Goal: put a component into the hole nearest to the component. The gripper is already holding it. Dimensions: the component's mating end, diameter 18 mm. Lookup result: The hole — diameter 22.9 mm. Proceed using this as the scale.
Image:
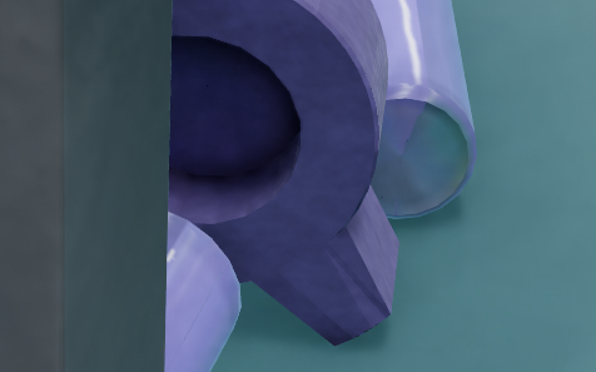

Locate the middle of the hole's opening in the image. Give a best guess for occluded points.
(194, 131)
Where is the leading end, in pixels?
(157, 272)
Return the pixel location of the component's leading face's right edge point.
(242, 309)
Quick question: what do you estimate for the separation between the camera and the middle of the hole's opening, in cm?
26.1 cm
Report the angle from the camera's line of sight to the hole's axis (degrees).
30°
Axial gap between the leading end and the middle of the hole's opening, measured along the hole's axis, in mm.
27.7 mm
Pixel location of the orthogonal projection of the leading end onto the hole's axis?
(155, 268)
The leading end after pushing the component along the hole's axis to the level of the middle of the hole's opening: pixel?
(195, 135)
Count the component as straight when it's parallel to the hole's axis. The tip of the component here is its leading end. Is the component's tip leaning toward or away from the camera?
It's leaning toward the camera.
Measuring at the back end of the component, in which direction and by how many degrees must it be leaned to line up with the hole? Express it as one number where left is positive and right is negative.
-11°
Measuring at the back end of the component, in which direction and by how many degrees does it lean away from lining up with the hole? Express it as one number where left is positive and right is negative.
+11°
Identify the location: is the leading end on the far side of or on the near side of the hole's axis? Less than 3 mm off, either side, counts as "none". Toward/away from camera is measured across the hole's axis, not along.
none
